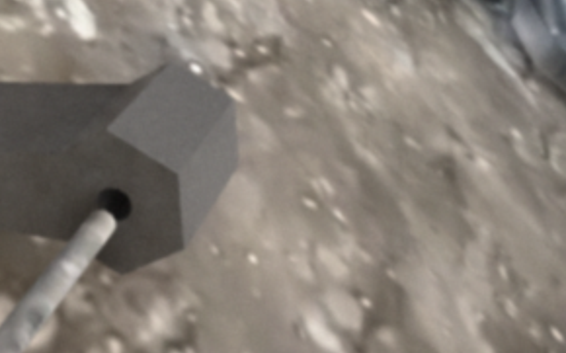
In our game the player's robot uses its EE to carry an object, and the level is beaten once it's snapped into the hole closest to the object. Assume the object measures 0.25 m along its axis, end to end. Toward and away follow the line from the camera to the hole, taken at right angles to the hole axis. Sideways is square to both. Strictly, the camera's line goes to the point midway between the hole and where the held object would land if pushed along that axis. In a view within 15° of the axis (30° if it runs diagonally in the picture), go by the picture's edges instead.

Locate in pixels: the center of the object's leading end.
(102, 222)
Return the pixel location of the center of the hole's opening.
(114, 204)
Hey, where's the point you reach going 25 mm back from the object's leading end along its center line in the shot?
(68, 264)
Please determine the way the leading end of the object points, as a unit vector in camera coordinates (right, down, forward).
[0.39, -0.33, 0.86]
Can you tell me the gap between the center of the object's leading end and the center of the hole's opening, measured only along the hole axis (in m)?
0.003
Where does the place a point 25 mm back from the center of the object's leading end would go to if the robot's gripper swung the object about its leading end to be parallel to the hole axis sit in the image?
(67, 265)
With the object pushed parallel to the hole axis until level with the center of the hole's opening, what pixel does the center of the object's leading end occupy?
(106, 217)
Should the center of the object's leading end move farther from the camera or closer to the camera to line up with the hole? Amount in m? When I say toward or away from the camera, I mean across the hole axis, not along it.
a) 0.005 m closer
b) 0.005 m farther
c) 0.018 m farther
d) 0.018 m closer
a
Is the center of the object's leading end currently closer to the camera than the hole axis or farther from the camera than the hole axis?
farther
